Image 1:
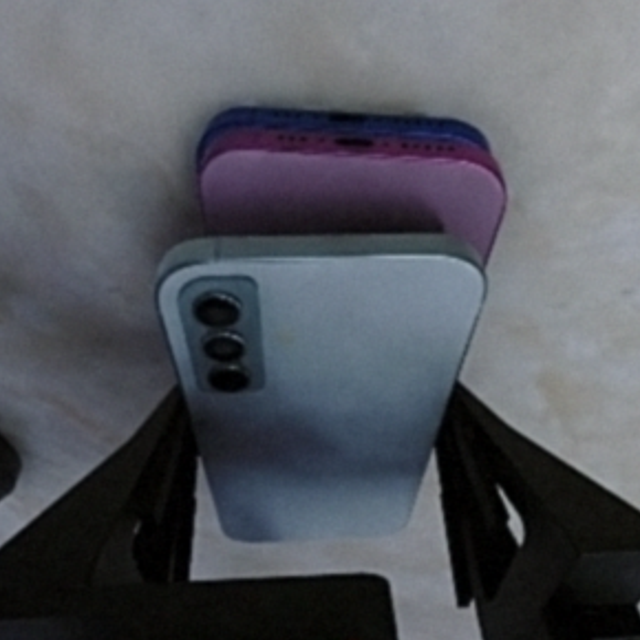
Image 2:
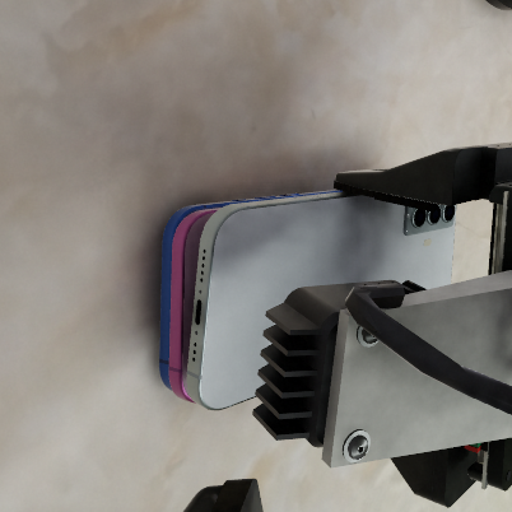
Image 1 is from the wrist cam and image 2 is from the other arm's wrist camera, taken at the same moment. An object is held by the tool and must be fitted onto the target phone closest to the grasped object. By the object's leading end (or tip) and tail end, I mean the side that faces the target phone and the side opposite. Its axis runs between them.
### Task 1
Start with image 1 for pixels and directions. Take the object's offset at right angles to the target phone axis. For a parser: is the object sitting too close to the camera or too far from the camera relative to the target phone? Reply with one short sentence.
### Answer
It is too far from the camera.
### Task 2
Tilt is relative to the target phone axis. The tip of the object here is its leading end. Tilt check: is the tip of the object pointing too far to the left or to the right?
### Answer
left
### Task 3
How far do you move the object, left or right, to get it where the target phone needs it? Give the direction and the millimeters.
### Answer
4 mm right
